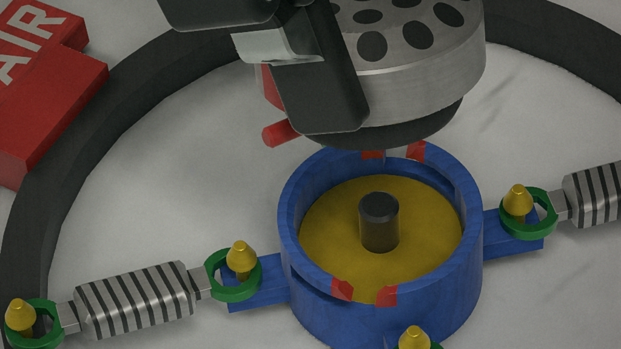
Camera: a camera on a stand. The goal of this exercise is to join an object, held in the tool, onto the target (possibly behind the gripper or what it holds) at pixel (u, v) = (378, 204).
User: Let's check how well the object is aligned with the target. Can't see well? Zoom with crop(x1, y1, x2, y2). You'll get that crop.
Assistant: crop(220, 0, 560, 340)
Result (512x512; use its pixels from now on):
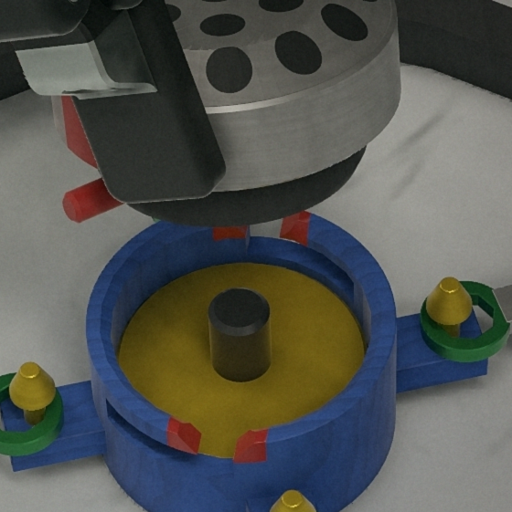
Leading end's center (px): (232, 159)
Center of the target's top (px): (239, 307)
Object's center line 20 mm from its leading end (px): (223, 65)
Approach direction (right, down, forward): [0.06, 0.63, 0.77]
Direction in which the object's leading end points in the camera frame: [0.09, 0.84, 0.54]
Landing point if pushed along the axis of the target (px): (239, 307)
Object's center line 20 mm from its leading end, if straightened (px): (228, 86)

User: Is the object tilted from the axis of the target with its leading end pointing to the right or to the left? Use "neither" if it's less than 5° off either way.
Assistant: neither

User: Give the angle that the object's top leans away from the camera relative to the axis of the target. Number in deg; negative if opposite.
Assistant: 18

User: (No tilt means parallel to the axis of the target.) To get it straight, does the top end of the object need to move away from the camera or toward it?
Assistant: Toward
